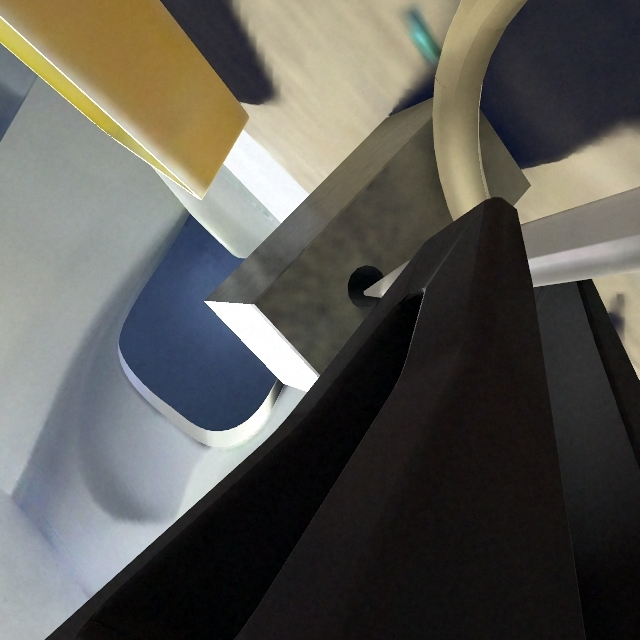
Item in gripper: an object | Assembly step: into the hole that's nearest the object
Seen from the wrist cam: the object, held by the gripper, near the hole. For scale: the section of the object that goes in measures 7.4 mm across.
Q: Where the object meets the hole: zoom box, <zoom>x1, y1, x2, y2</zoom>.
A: <zoom>310, 240, 420, 350</zoom>
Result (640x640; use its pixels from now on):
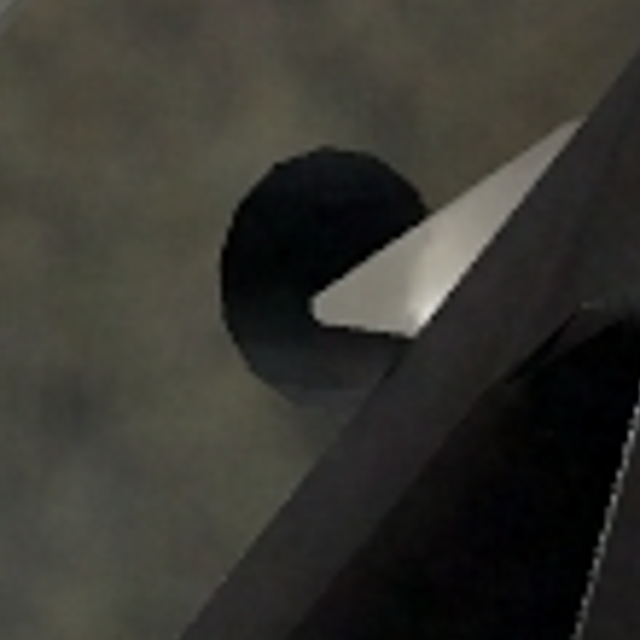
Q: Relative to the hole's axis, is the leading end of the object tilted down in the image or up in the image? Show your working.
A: Leading end at (326, 307)
10 mm back along its center line: (469, 274)
If it were straight, that would be at (493, 310)
The difference has a component of 36.3 px up in the image
At about 33.64 px/mm, that's 36.3 / 33.64 = 1.1 mm
Its rear end leans asin(1.1 / 10) = 6° that way, so its leading end points down in the image
So: Down
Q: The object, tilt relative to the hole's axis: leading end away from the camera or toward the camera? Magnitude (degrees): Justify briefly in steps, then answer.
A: If it were straight, the object would be seen about 30° from end-on
It's seen about 26° from end-on
Its rear end leans 30 - 26 = 4° toward the camera, so its leading end points away from the camera
So: 4 deg away
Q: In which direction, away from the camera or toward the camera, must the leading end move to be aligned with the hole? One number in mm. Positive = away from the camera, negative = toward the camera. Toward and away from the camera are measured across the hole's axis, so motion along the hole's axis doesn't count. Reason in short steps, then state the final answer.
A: Leading end at (326, 307), hole at (334, 279)
Gap along the axis ≈ 2.9 mm
Pushed straight in, it lands at (282, 306)
Its miss has a component of 52.0 px toward the camera
Scale that way ≈ 26.42 px/mm
Offset = 52.0 / 26.42 = 2.0 mm
So: 2.0
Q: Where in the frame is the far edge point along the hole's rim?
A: (447, 280)
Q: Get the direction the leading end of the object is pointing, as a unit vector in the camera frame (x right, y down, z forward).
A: [-0.36, 0.06, 0.93]
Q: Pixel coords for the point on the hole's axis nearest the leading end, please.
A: (379, 279)
